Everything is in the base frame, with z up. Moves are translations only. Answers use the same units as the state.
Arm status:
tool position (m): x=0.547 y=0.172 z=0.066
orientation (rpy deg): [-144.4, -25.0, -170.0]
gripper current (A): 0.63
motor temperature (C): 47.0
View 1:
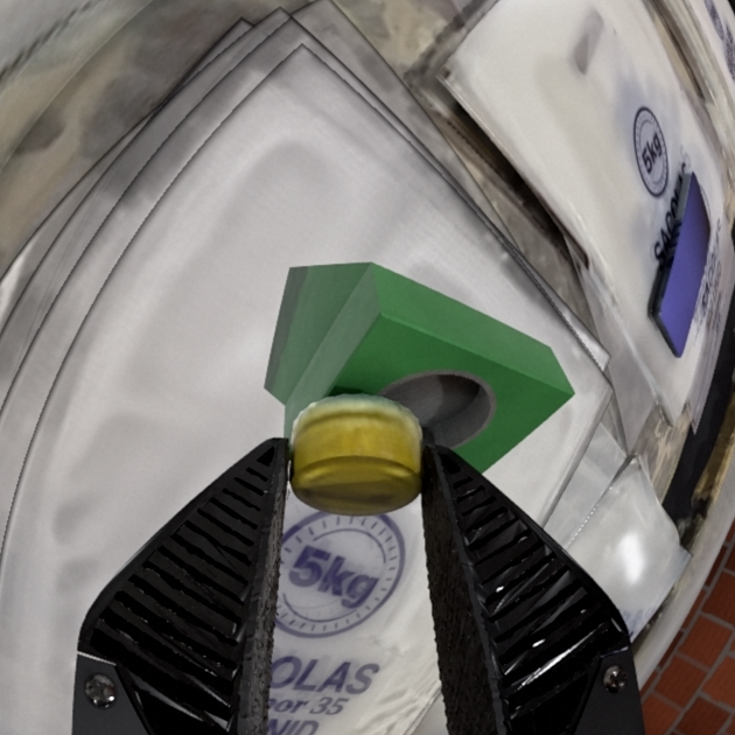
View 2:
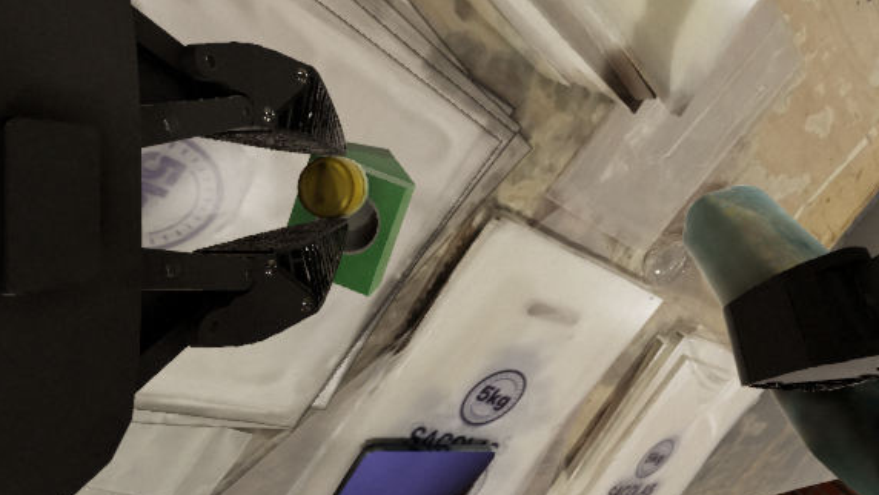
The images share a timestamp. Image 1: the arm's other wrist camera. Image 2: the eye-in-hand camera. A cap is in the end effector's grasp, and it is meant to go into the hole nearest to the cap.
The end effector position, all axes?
x=0.547 y=0.172 z=0.066

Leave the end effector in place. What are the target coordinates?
x=0.547 y=0.172 z=0.066
